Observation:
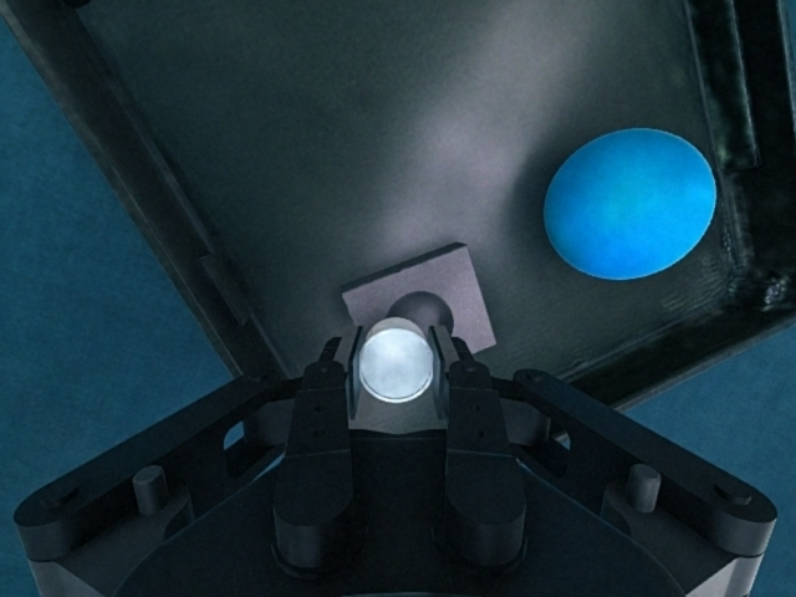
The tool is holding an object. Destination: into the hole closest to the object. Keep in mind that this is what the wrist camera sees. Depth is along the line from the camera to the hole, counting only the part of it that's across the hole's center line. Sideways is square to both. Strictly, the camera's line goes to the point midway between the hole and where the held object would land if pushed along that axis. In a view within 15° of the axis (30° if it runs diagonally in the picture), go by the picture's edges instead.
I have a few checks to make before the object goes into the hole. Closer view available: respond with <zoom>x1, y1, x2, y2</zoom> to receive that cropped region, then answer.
<zoom>280, 200, 480, 400</zoom>
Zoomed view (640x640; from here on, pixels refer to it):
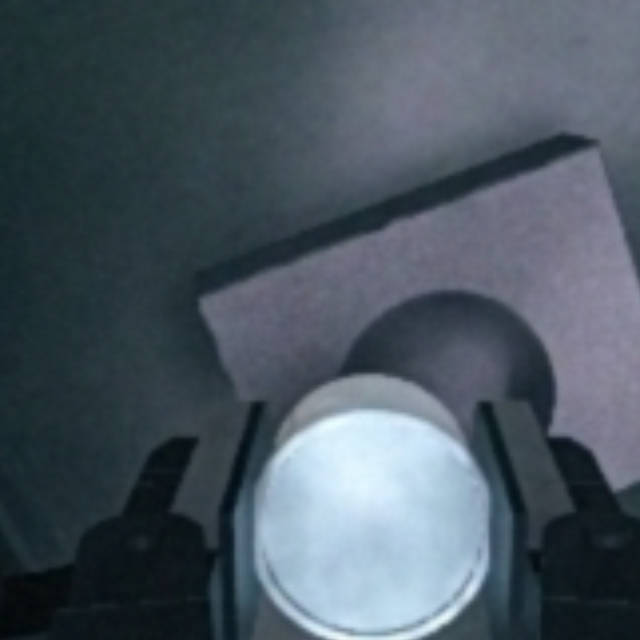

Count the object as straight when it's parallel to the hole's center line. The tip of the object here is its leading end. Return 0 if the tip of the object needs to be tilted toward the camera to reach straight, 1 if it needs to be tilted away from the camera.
0

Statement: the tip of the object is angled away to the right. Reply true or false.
true
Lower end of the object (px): (369, 469)
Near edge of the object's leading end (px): (321, 385)
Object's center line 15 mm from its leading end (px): (371, 506)
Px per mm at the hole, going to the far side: 6.2
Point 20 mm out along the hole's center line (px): (478, 445)
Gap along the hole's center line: 14.0 mm
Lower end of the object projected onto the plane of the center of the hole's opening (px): (355, 437)
